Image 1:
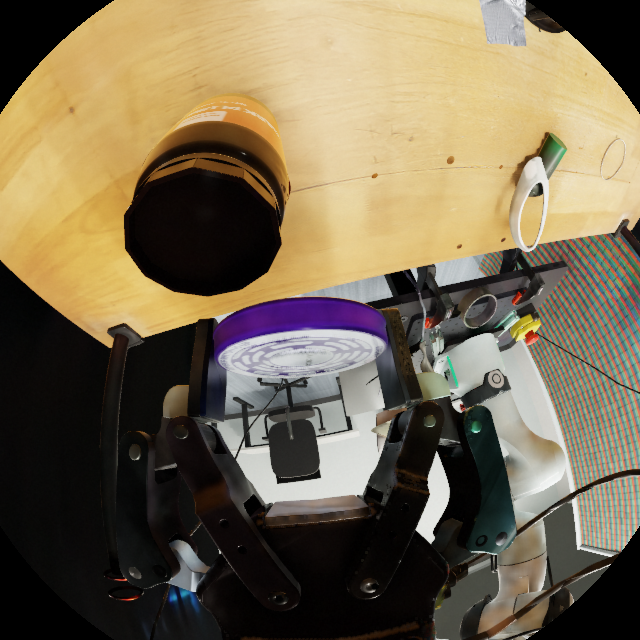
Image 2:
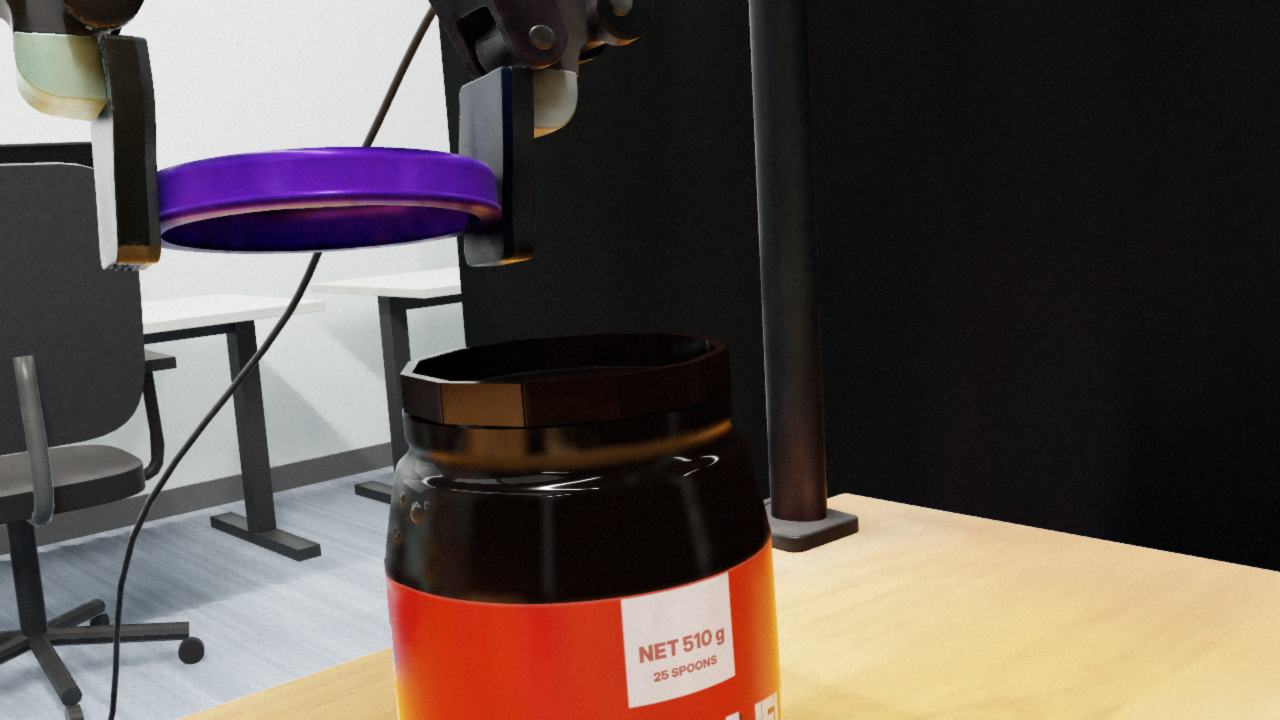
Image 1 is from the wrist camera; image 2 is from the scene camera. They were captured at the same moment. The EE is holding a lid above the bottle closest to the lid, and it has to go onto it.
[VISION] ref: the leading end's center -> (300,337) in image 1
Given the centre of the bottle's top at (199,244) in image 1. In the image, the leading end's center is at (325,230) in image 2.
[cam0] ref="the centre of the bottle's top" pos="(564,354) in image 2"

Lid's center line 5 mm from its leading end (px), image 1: (301,350)
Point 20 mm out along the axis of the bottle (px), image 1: (191,286)
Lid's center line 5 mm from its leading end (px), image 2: (323,204)
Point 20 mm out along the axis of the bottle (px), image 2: (556,244)
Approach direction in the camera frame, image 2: [0.06, 0.99, 0.15]
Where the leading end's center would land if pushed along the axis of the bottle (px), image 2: (338,360)
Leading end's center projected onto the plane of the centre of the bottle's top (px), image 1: (292,288)

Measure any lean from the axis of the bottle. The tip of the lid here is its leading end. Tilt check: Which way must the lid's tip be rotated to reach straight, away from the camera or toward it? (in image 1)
The tip must be rotated 9.3° away from the camera.

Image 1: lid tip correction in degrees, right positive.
-2.2

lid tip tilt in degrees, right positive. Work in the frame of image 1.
2.2

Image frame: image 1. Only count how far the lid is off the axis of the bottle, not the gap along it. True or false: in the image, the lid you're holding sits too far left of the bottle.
False

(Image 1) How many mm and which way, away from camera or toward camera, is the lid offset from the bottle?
26.2 mm away from the camera.

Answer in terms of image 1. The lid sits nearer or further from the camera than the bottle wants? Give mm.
Further, 26.2 mm.

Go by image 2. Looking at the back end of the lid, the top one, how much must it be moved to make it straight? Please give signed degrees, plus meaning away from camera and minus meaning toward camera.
-9.5°

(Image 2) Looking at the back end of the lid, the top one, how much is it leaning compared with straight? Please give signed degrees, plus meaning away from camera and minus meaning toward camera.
+9.5°
